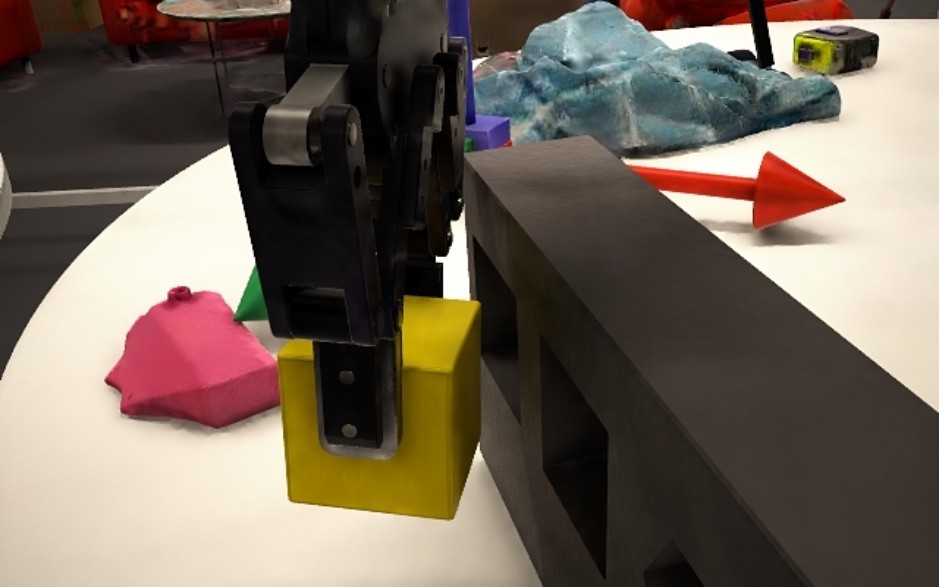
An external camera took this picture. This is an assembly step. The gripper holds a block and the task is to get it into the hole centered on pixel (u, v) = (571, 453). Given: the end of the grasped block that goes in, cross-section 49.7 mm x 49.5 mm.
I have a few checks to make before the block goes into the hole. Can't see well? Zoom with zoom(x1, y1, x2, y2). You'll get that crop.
zoom(230, 37, 780, 587)
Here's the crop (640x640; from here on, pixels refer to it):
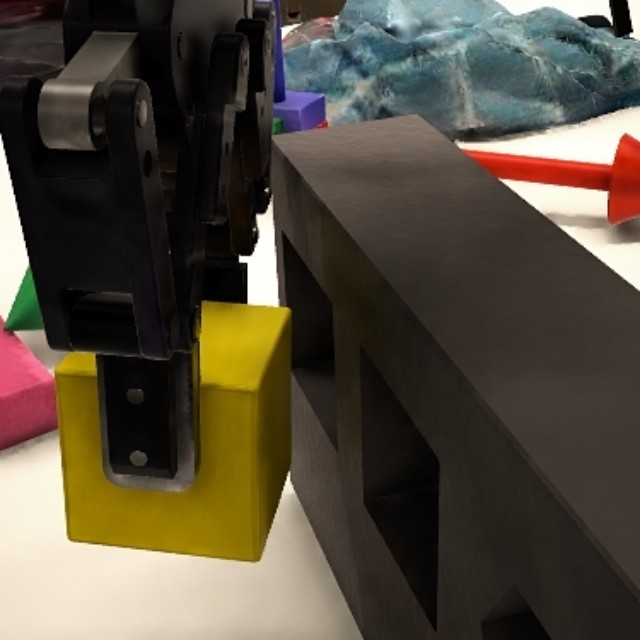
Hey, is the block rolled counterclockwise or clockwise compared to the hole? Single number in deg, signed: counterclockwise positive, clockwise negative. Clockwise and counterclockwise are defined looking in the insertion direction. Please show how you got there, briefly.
Across its leading end, its midline runs from [277, 512] to [279, 344]
Matched to the hole, that would run from [279, 506] to [277, 349]
So it's rolled about 6° counterclockwise
So: 6
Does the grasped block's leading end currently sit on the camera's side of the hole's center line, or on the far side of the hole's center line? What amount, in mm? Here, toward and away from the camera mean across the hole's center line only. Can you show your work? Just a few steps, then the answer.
Leading end at [278, 431], hole at [396, 484]
Gap along the axis ≈ 21.8 mm
Pushed straight in, it lands at [358, 414]
Its miss has a component of 21.6 px away from the camera
Scale that way ≈ 1.07 px/mm
Offset = 21.6 / 1.07 = 20.2 mm
So: far side, 20.2 mm
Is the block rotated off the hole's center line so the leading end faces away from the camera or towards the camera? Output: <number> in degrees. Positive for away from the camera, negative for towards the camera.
-19
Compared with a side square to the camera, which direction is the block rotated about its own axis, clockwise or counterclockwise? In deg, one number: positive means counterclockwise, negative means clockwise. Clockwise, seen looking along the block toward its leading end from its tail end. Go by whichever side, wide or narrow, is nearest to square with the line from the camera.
-30
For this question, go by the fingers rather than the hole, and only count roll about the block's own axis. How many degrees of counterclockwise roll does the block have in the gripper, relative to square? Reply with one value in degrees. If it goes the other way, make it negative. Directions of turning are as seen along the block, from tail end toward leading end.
0
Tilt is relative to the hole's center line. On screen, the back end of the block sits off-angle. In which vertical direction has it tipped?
Up
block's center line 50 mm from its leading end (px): [92, 413]
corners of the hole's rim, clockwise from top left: [359, 342], [440, 460], [436, 637], [363, 502]
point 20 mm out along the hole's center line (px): [317, 502]
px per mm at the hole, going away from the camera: 1.2
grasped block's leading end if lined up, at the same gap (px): [310, 504]
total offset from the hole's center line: 27.6 mm
